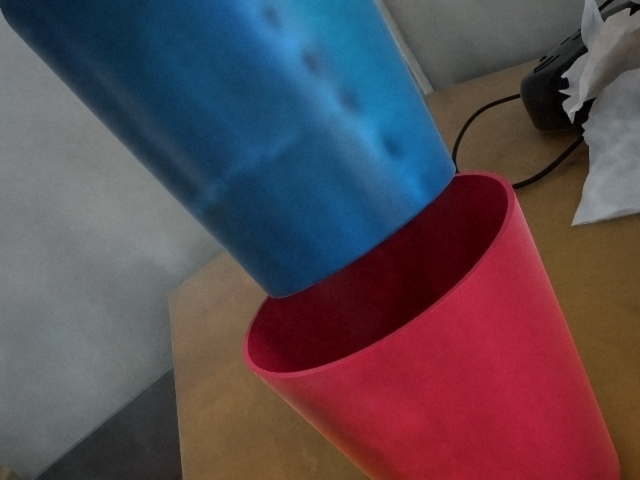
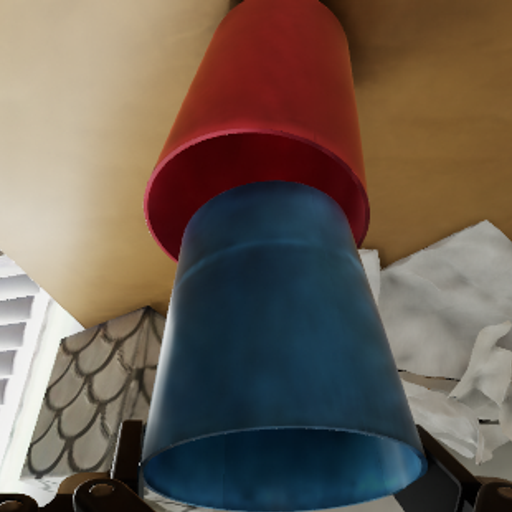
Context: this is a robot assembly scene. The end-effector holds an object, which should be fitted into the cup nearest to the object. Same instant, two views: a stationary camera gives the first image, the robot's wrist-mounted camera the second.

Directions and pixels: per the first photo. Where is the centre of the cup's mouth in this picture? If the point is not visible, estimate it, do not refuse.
(366, 261)

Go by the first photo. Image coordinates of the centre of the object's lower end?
(360, 231)

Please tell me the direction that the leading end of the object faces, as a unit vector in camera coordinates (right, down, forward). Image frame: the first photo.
[0.58, 0.81, 0.13]

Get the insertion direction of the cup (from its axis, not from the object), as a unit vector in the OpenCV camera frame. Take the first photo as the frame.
[0.56, 0.78, 0.28]

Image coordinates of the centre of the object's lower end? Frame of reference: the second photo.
(264, 244)

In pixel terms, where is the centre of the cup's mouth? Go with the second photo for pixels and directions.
(252, 224)

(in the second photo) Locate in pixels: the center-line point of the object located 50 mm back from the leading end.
(271, 372)

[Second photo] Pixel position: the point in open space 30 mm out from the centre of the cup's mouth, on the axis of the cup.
(241, 296)

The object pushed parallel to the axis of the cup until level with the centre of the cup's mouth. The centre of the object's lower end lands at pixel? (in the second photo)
(266, 230)

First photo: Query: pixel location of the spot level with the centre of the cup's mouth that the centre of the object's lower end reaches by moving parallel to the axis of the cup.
(373, 249)

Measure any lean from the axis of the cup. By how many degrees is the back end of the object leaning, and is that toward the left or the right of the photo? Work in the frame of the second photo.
8°, toward the right.

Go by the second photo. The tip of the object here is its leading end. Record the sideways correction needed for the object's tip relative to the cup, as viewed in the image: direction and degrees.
Right, 8°

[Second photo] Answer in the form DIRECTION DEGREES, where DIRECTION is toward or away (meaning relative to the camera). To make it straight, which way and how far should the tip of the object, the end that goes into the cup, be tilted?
toward 2

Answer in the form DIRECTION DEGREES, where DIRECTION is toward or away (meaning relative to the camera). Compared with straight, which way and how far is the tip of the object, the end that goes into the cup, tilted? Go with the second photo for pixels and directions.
away 2

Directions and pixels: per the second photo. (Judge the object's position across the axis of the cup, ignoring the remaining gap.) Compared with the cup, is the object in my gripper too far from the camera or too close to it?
It's too far from the camera.

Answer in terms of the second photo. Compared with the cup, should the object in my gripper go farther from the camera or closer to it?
It should go closer to the camera.
